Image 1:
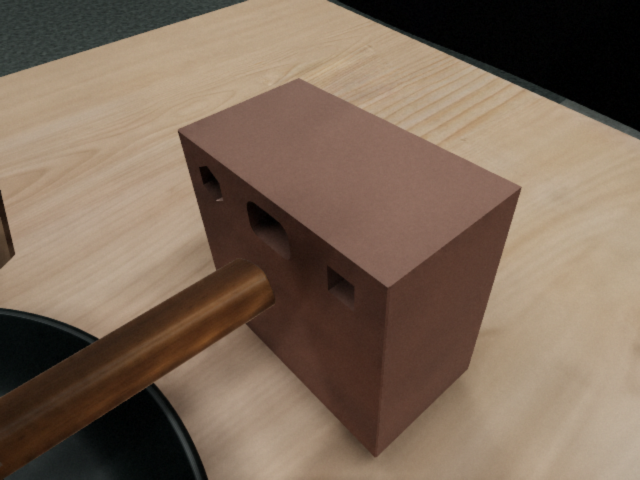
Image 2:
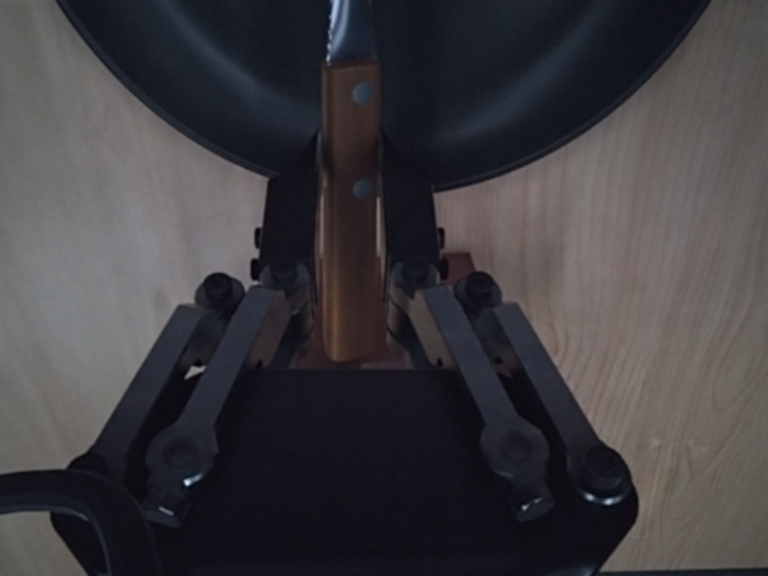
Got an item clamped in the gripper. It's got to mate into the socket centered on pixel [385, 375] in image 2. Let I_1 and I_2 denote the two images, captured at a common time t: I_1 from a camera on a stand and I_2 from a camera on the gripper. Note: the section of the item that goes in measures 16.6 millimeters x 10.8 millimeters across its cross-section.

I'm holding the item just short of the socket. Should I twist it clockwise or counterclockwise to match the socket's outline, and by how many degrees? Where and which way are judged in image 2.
Clockwise, 18 degrees.

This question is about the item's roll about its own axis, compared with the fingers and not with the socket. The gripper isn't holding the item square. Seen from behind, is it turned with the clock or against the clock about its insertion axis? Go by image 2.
It's turned against the clock.

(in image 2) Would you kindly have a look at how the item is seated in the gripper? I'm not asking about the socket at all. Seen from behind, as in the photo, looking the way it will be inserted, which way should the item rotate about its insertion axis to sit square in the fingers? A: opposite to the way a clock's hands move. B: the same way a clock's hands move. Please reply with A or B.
B

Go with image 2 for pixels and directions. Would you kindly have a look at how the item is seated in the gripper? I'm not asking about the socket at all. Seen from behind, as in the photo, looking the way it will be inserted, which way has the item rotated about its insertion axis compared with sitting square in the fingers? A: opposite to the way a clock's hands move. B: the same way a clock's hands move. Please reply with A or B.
A

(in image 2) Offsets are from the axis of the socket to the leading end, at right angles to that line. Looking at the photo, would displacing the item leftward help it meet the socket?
No
